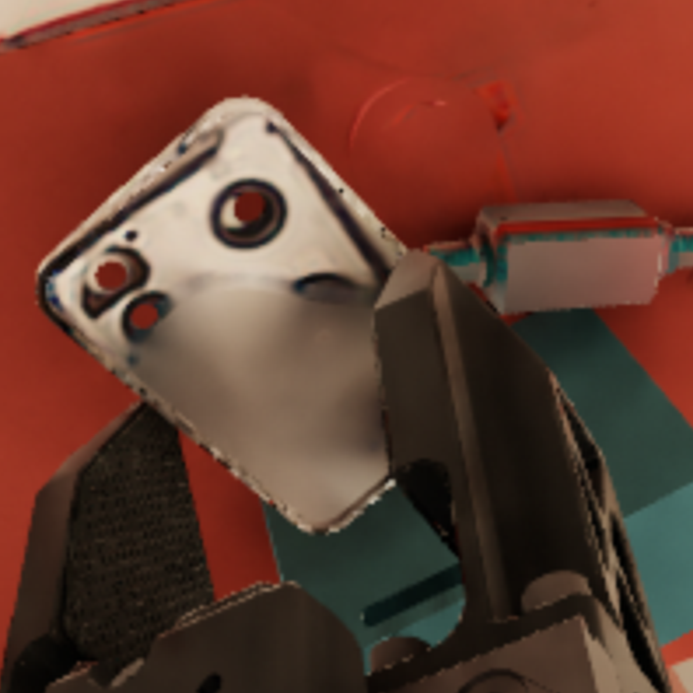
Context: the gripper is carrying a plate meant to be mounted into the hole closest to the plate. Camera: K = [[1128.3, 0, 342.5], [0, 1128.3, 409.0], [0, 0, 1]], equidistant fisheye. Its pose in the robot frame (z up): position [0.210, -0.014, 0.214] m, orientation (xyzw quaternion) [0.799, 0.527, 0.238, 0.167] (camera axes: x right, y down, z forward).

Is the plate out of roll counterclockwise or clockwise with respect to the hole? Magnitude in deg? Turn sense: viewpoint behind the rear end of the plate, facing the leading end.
Counterclockwise, 4 degrees
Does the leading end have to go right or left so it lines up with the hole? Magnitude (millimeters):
Right, 0.5 mm
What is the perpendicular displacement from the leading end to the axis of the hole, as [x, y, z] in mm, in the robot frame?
[0.0, 0.5, 0.2]
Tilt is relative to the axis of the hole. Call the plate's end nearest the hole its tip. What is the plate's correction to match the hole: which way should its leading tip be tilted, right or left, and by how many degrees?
Left, 14 degrees
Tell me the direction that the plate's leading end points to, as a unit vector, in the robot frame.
[0.95, 0.32, -0.06]
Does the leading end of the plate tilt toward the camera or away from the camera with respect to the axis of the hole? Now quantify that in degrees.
Away, 3 degrees
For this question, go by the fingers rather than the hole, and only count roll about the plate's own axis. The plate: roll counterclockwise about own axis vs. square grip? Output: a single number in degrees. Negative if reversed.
15
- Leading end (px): (417,459)
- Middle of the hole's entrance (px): (475,564)
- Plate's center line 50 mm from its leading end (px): (198,247)
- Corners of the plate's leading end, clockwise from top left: (327,528), (504,378), (512,388), (332,539)
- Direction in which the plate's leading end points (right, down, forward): [0.60, 0.57, 0.57]
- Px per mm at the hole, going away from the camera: 4.2
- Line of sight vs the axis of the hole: 46 degrees
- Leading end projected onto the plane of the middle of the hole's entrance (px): (472,565)
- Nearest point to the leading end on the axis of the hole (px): (421,459)
